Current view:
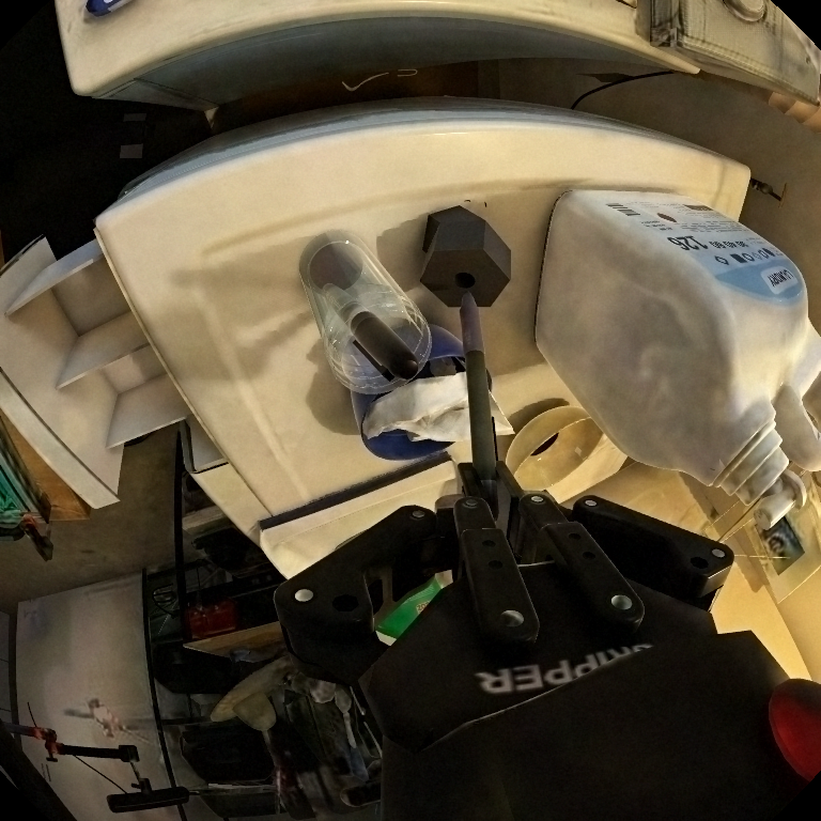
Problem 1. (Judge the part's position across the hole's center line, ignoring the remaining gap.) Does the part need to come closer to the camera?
Yes.
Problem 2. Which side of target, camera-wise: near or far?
Far.
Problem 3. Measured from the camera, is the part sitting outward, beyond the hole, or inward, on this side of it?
Outward
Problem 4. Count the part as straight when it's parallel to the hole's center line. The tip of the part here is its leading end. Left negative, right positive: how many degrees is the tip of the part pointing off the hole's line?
-9°
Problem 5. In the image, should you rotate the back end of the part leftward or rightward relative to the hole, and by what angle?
Leftward, 9°
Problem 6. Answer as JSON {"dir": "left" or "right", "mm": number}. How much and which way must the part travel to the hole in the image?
{"dir": "left", "mm": 2}
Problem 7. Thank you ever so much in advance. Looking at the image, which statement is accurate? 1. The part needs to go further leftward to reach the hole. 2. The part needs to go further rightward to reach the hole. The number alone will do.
1
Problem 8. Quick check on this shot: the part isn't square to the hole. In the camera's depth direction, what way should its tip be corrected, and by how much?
Toward the camera, 3°
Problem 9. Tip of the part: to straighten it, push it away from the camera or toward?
Toward
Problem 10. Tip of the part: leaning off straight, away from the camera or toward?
Away
